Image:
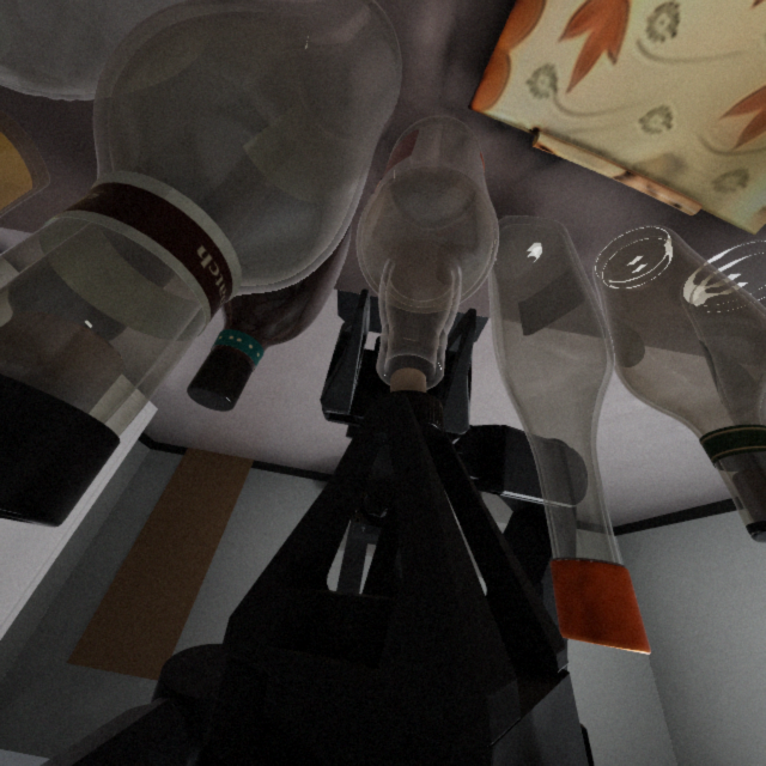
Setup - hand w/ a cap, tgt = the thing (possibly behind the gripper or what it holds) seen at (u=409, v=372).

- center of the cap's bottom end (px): (408, 377)
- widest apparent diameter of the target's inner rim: 52 px
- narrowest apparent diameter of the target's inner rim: 32 px
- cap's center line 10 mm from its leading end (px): (408, 397)
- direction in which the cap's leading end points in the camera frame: [0.06, -0.83, 0.55]
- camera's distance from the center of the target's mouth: 13.4 cm
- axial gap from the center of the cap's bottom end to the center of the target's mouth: 3 mm
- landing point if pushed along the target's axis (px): (409, 372)
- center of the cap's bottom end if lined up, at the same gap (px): (408, 377)
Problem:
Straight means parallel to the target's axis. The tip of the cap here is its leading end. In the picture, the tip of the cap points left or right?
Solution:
left
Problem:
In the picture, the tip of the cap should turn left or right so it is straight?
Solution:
right
